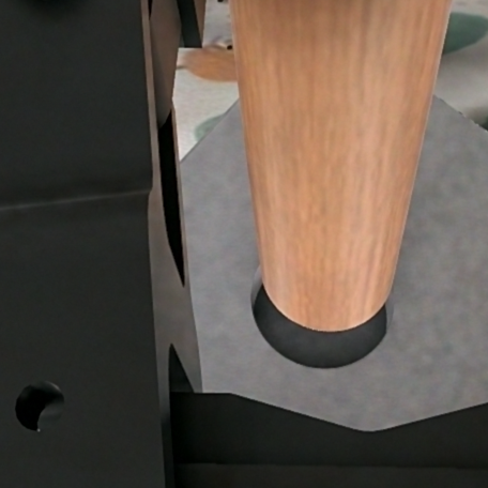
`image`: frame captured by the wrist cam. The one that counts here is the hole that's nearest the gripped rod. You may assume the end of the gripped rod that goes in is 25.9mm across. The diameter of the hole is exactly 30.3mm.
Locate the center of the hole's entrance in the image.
[322, 297]

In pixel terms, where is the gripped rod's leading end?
[327, 269]

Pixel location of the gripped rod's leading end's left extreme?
[261, 259]

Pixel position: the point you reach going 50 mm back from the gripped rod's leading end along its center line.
[334, 133]

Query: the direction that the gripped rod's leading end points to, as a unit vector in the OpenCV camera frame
[0.00, 0.53, 0.85]

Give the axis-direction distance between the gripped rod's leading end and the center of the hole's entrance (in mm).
21 mm

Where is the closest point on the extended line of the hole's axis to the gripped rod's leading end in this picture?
[327, 267]

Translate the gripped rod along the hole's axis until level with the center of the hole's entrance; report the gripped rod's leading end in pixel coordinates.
[322, 298]

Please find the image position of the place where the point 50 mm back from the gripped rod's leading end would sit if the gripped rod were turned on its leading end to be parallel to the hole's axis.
[341, 169]

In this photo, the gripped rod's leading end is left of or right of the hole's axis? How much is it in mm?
0 mm

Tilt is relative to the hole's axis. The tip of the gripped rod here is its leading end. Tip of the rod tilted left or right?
Right

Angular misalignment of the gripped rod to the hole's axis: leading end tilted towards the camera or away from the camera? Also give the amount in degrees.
Towards, 7°

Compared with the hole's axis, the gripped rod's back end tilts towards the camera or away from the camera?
Away

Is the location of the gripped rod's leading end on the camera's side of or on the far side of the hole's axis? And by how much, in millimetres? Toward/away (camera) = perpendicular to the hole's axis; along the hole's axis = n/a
0 mm
